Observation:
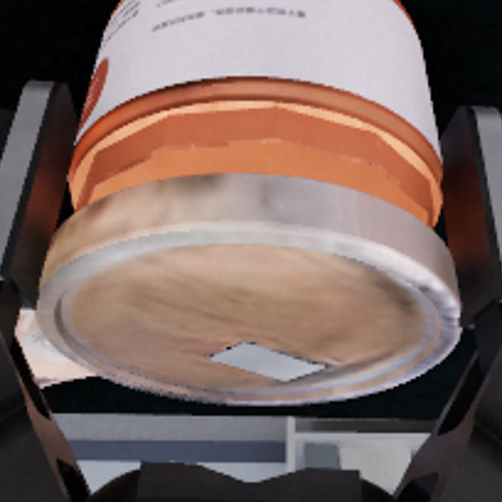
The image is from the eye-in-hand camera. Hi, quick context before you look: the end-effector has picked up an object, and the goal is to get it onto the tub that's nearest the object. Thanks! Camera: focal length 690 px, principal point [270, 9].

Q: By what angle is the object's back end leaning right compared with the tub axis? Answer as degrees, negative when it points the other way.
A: 0
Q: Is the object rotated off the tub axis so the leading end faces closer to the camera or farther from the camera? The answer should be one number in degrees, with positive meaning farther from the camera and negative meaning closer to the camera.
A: 0
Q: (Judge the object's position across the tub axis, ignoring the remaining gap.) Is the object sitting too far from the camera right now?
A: Yes
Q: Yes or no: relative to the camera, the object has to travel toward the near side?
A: Yes
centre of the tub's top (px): [254, 245]
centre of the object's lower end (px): [250, 285]
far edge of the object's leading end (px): [247, 361]
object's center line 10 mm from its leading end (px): [248, 333]
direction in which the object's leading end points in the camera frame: [0.02, -0.69, 0.73]
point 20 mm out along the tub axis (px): [250, 341]
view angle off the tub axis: 63°
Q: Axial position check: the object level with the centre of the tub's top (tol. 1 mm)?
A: no
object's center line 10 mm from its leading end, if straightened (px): [248, 333]
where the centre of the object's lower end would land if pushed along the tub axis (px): [251, 254]
